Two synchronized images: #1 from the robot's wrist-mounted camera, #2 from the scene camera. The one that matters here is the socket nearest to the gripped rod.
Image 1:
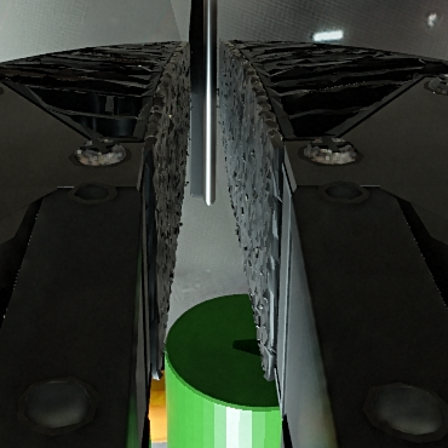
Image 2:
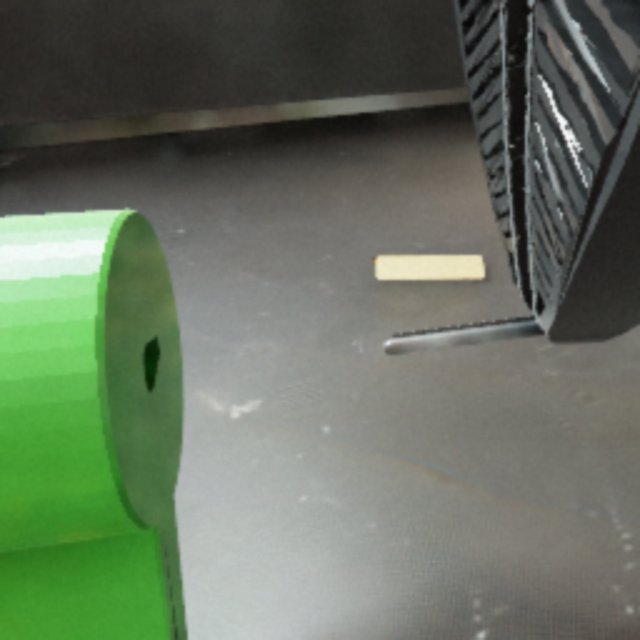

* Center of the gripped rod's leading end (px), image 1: [203, 202]
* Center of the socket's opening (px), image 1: [253, 344]
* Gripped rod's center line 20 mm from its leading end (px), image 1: [203, 108]
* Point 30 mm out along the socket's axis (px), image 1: [257, 213]
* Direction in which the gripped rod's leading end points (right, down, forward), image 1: [0.03, 0.90, 0.44]
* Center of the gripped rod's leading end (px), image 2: [383, 345]
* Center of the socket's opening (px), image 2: [152, 364]
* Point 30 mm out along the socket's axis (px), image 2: [409, 337]
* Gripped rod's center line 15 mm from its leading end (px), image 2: [485, 331]
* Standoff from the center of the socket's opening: 28.1 mm
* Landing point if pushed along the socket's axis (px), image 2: [175, 367]
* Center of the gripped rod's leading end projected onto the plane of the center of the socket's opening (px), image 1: [203, 320]

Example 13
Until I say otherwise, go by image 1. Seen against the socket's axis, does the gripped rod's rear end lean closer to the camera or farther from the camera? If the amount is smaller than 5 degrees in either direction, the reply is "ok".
ok

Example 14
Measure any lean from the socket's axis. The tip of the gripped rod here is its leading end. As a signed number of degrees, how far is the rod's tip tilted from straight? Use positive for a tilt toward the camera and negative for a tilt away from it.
-2°

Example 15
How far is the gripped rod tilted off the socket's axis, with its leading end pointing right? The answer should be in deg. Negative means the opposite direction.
-1

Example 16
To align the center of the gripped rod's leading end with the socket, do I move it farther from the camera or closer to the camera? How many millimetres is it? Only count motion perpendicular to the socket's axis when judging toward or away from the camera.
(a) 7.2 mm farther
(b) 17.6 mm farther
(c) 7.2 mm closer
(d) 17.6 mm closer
c
